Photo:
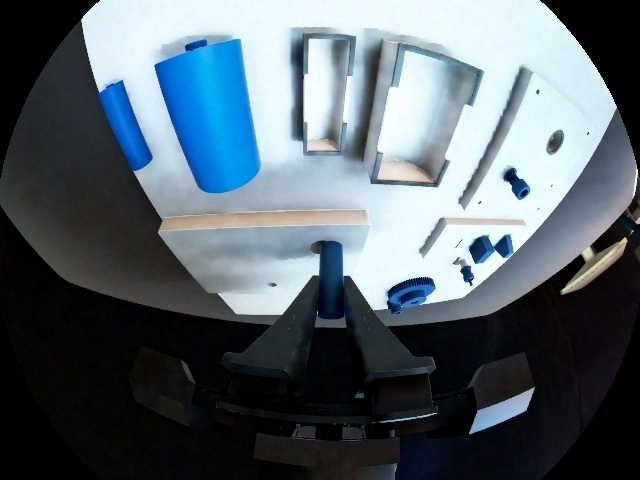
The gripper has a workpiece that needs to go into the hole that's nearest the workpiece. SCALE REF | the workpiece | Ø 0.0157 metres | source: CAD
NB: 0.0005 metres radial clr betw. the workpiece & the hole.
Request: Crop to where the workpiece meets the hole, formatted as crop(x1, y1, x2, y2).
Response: crop(250, 200, 380, 330)
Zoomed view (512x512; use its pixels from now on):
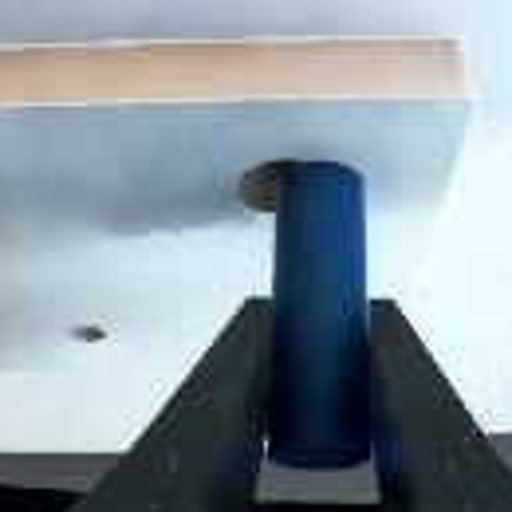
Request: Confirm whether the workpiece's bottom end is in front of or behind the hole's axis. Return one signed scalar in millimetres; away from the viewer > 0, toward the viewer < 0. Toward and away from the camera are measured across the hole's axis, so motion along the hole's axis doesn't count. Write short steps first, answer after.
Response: Leading end at [319, 184], hole at [283, 188]
Gap along the axis ≈ 1.1 mm
Pushed straight in, it lands at [319, 179]
Its miss has a component of 5.9 px toward the viewer
Scale that way ≈ 3.21 px/mm
Offset = 5.9 / 3.21 = 1.8 mm
Answer: -1.8
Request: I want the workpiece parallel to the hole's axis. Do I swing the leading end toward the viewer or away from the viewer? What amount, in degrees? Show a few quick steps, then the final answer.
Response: If it were straight, the workpiece would be seen about 56° from end-on
It's seen about 58° from end-on
Its rear end leans 58 - 56 = 2° away from the viewer, so its leading end points toward the viewer
Answer: 2 degrees away
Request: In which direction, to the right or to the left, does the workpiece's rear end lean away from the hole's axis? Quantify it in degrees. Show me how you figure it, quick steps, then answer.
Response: Leading end at [319, 184]
30 mm back along its center line: [319, 343]
If it were straight, that would be at [335, 340]
The difference has a component of 16.3 px to the left
At about 6.33 px/mm, that's 16.3 / 6.33 = 2.6 mm
Its rear end leans asin(2.6 / 30) = 5° that way, so its leading end points to the right
Answer: 5 degrees left
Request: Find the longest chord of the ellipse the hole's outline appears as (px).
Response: 95
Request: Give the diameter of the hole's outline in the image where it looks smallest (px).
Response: 53
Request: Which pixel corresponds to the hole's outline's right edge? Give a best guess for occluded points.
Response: [330, 183]
